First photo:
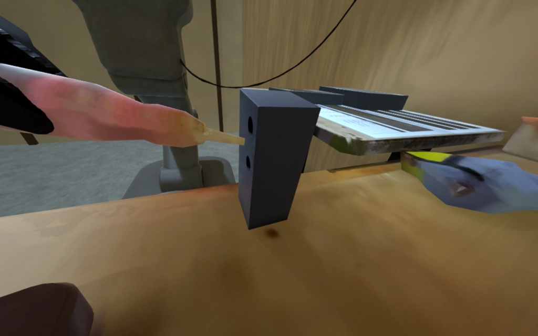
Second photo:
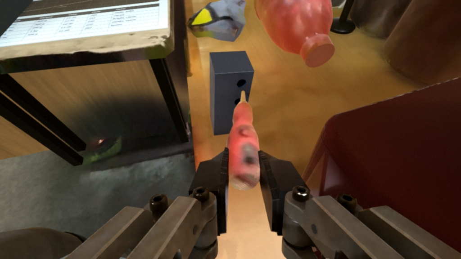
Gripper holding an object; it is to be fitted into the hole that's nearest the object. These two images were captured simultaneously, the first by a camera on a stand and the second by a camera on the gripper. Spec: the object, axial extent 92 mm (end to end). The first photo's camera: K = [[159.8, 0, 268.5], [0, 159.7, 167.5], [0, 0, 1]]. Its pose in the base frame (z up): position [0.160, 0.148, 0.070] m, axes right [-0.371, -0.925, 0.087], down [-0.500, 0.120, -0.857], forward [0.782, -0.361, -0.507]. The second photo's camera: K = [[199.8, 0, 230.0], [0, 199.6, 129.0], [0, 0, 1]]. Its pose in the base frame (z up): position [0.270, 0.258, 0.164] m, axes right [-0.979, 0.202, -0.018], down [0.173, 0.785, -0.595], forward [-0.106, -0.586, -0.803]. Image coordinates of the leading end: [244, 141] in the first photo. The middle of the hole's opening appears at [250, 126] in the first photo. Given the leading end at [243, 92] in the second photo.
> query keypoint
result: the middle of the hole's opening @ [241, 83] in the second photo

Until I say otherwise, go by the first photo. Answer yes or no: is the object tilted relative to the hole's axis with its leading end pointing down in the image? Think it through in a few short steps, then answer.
Leading end at [244, 141]
50 mm back along its center line: [126, 122]
If it were straight, that would be at [118, 149]
The difference has a component of 27.9 px up in the image
At about 2.57 px/mm, that's 27.9 / 2.57 = 10.9 mm
Its back end leans asin(10.9 / 50) = 13° that way, so its leading end points down in the image
Final answer: Yes
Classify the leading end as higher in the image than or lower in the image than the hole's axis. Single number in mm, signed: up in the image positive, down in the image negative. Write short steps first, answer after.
Leading end at [244, 141], hole at [250, 126]
Gap along the axis ≈ 3.0 mm
Pushed straight in, it lands at [250, 141]
Its miss has a component of 14.8 px down in the image
Scale that way ≈ 2.05 px/mm
Offset = 14.8 / 2.05 = 7.2 mm
Final answer: -7.2
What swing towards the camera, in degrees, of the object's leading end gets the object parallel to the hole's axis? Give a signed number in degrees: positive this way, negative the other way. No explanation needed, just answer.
-10
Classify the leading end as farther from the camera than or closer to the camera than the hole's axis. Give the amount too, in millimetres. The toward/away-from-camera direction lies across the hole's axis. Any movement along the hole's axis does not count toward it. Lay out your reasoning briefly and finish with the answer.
The first photo: leading end at [244, 141], hole at [250, 126]
The second photo: leading end at [243, 92], hole at [241, 83]
Let g be the gap along the axis, d the offset away from the first photo's camera, and s the offset downward in the first photo
s ≈ 7.2 mm
In the first photo it looks 3.3 mm out along the axis: 0.96 g + 0.27 d - 0.01 s = 3.3
In the second photo it looks -1.4 mm across the axis (right is positive): -1.0 d + 0.05 s = -1.4
Solving: g = 3.0 mm, d = 1.8 mm
Final answer: 1.8 mm farther
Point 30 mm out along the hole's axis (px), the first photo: [181, 128]
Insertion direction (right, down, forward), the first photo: [0.92, -0.12, 0.36]
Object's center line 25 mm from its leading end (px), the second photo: [243, 109]
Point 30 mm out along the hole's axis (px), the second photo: [250, 108]
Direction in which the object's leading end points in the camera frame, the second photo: [0.03, -0.71, 0.71]
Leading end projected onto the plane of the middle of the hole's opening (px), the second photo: [242, 89]
